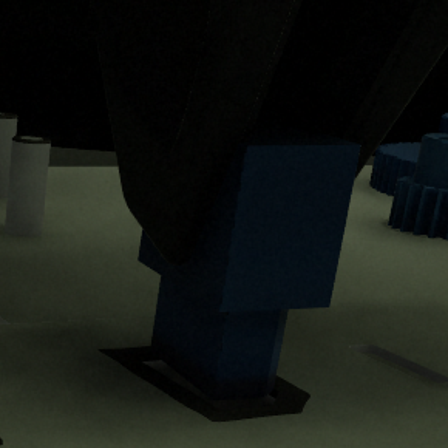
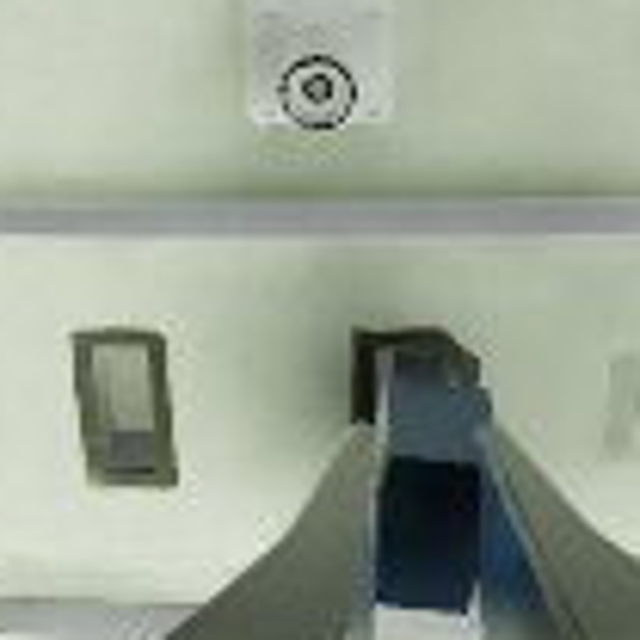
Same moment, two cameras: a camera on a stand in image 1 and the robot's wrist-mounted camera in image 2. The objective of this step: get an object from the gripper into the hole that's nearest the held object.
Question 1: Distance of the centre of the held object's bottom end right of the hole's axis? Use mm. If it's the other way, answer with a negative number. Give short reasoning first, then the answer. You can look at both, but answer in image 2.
Leading end at (417, 410), hole at (415, 410)
Gap along the axis ≈ 0.5 mm
Pushed straight in, it lands at (417, 408)
Its miss has a component of 2.4 px right
Scale that way ≈ 7.85 px/mm
Offset = 2.4 / 7.85 = 0.3 mm
=> 0.3
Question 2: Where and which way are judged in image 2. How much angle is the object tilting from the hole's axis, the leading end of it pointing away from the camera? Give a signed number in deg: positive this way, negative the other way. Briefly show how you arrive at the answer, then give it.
Leading end at (417, 410)
20 mm back along its center line: (424, 502)
If it were straight, that would be at (426, 501)
The difference has a component of 0.4 px away from the camera
At about 7.02 px/mm, that's 0.4 / 7.02 = 0.1 mm
Its rear end leans asin(0.1 / 20) = 0° that way
=> 0
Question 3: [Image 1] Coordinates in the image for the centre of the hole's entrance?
(211, 377)
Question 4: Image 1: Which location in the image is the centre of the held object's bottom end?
(212, 373)
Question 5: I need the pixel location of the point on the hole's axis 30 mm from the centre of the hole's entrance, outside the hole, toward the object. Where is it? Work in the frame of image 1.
(254, 101)
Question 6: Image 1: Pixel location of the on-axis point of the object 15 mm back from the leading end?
(232, 241)
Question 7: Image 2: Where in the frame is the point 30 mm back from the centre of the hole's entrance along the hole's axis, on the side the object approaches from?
(428, 554)
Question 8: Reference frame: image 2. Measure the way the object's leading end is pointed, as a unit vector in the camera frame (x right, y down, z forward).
[0.00, -0.32, 0.95]
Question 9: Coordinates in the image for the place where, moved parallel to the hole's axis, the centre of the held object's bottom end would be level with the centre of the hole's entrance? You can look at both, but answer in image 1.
(212, 377)
